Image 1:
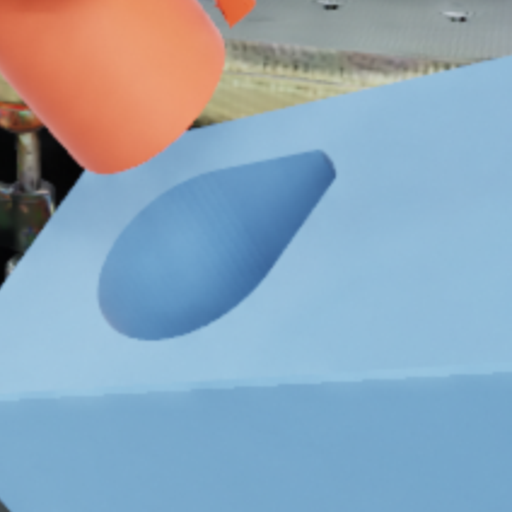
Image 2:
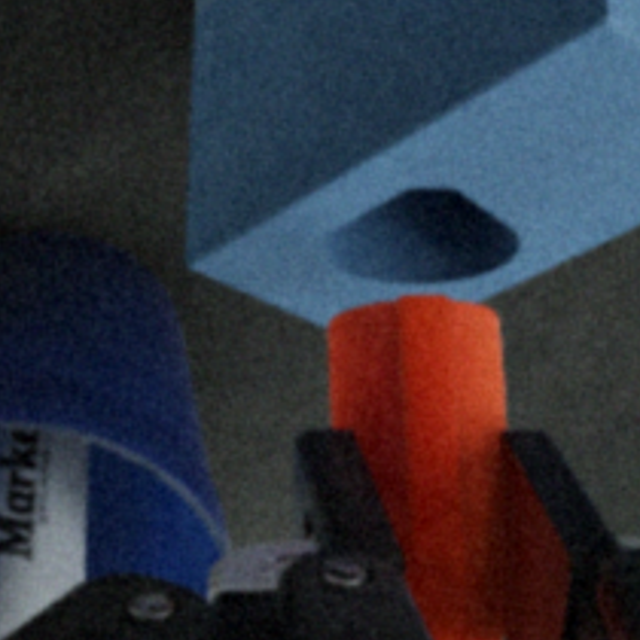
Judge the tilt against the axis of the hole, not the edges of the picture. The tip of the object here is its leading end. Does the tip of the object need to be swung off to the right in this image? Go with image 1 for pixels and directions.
No.
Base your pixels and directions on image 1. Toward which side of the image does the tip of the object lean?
Right
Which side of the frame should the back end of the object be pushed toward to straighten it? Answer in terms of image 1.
Right
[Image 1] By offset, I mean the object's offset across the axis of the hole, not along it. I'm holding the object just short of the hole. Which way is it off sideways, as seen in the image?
Right.
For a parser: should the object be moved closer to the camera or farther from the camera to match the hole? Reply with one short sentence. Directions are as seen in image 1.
It should be moved closer to the camera.
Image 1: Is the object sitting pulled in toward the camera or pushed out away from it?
Pushed out away from the camera, 2 mm.
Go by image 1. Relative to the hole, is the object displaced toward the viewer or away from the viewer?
Away from the viewer
